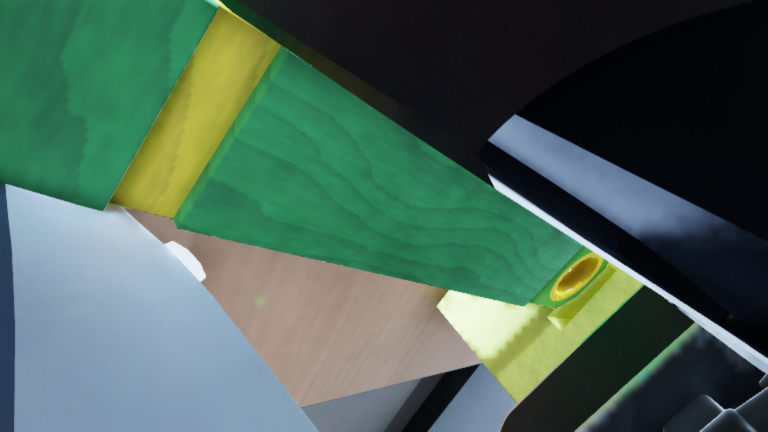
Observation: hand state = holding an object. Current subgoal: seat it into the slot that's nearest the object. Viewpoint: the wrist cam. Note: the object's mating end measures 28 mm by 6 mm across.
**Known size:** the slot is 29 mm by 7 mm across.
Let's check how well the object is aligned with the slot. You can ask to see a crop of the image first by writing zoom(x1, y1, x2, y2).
zoom(360, 70, 650, 360)
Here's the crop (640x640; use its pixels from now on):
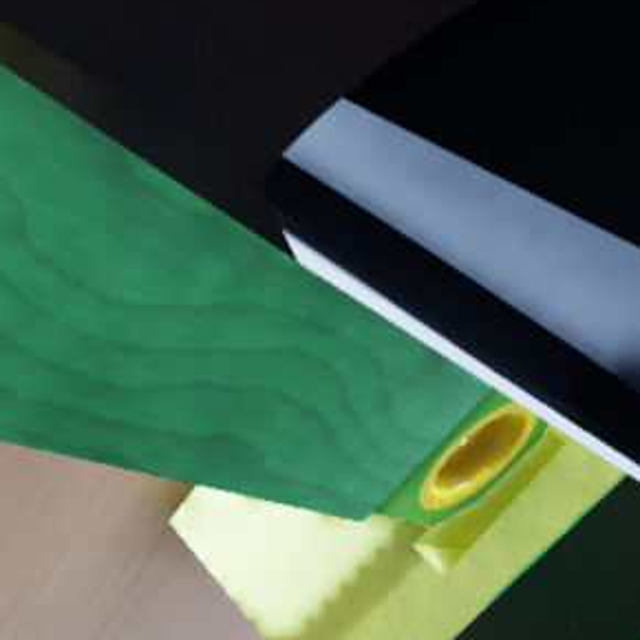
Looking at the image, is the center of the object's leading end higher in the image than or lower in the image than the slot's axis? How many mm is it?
higher, 6.5 mm
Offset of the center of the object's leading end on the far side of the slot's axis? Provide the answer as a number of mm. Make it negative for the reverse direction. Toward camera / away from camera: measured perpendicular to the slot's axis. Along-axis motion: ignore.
-2.0
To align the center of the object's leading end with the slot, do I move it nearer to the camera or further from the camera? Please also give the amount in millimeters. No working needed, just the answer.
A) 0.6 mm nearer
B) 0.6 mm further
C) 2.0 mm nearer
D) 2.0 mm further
D
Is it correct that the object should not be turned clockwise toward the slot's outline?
Yes
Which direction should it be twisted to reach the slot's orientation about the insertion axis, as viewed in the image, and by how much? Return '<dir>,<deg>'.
counterclockwise,1.7
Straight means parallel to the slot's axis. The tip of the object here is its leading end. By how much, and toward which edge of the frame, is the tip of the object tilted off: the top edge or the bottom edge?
4.3° toward the bottom edge
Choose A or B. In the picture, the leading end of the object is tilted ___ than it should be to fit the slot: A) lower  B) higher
A
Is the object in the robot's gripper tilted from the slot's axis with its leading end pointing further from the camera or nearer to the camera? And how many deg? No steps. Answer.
further, 1.2 deg
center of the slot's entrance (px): (486, 496)
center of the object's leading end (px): (496, 456)
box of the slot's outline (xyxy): [413, 413, 566, 576]
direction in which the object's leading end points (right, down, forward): [0.64, 0.23, 0.73]
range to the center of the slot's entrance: 18.7 cm
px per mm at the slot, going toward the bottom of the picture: 6.3
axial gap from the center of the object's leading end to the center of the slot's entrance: 3.4 mm
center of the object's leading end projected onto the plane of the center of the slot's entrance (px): (504, 457)
